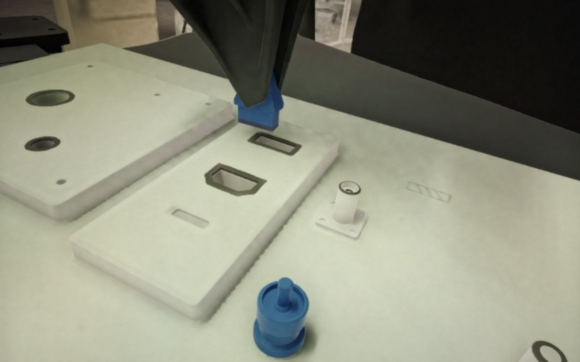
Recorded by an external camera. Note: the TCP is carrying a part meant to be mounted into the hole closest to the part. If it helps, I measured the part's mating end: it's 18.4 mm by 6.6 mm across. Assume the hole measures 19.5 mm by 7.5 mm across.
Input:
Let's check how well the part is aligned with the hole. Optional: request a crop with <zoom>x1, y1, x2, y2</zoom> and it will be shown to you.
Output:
<zoom>210, 80, 330, 200</zoom>
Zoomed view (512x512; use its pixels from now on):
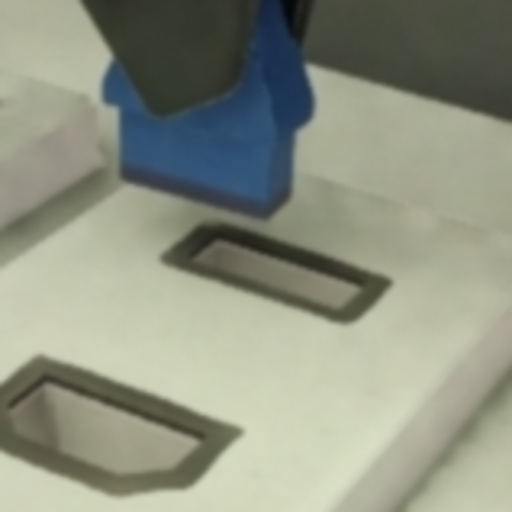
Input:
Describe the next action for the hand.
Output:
Turn the part 2.6 degrees clockwise, as seen from its upper end. Move the part 8.7 mm to the right and 5.5 mm toward the viewer. Then slide it straight in.
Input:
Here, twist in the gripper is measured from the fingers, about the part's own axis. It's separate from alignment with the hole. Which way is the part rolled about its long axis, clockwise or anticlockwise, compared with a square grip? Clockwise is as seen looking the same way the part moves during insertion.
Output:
Anticlockwise
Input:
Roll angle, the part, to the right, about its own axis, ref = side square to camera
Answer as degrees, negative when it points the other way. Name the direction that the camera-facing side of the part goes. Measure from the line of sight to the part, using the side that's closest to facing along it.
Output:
-26.8
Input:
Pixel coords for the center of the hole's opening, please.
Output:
(276, 270)
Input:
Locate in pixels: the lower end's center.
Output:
(205, 189)
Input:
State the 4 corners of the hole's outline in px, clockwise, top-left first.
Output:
(185, 257), (218, 232), (368, 282), (339, 310)
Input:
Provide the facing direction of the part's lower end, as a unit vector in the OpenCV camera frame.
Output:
[-0.08, 0.82, 0.57]
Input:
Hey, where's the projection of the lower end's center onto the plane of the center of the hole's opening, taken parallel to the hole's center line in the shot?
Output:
(202, 240)
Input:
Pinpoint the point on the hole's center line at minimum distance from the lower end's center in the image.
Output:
(281, 218)
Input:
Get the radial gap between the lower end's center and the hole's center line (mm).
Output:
10.3 mm
